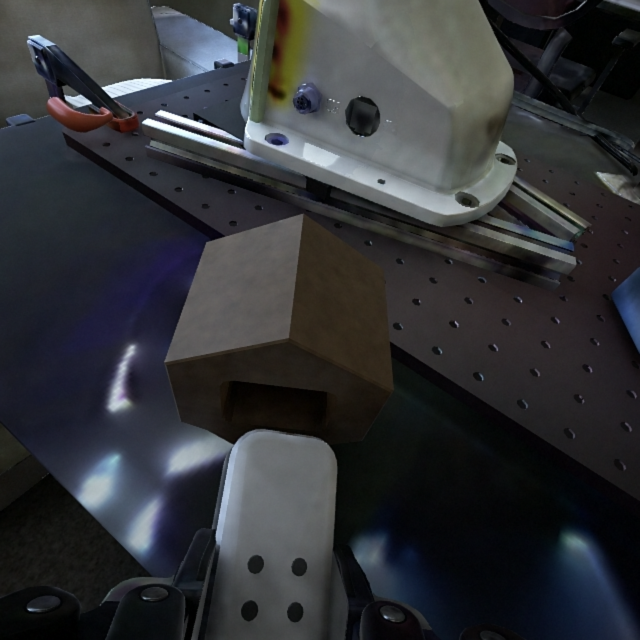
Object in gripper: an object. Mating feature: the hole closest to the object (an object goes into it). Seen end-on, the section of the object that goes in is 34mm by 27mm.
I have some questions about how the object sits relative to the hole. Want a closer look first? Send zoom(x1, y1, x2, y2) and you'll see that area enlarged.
zoom(90, 250, 480, 640)
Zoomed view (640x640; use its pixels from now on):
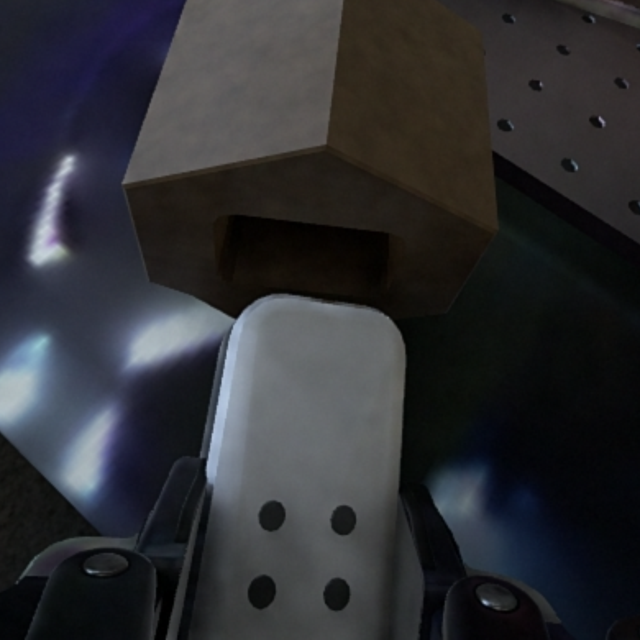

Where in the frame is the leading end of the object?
(315, 308)

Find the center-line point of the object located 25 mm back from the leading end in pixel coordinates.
(299, 443)

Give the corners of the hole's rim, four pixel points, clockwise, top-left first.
(211, 211), (411, 235), (384, 299), (216, 281)

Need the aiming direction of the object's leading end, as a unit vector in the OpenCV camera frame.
[0.08, -0.88, 0.47]

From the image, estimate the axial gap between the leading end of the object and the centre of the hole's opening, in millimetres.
8 mm

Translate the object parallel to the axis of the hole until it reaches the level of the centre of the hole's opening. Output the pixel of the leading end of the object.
(319, 274)

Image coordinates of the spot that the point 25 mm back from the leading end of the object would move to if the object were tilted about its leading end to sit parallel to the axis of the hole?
(300, 439)

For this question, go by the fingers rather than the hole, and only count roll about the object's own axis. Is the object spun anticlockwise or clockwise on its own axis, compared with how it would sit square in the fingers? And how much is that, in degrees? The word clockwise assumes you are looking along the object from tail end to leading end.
Clockwise, 10 degrees

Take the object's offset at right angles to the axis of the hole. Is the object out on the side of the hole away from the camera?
Yes

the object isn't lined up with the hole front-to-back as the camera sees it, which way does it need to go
forward, toward the camera

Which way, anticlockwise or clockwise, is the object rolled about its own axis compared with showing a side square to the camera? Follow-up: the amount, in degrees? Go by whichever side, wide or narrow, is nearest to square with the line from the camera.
Clockwise, 12 degrees

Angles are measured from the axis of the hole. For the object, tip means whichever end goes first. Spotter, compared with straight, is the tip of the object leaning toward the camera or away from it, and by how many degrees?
Toward the camera, 11°

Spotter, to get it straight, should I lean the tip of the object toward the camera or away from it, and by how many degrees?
Away from the camera, 11°

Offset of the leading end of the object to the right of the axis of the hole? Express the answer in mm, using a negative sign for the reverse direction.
3

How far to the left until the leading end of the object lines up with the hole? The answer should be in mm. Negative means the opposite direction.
3

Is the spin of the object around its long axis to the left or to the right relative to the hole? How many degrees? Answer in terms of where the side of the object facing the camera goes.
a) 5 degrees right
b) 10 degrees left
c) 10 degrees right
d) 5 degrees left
c

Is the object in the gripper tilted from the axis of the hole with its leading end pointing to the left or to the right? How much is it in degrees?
0 degrees

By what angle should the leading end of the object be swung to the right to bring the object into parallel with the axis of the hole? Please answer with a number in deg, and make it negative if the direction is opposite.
0
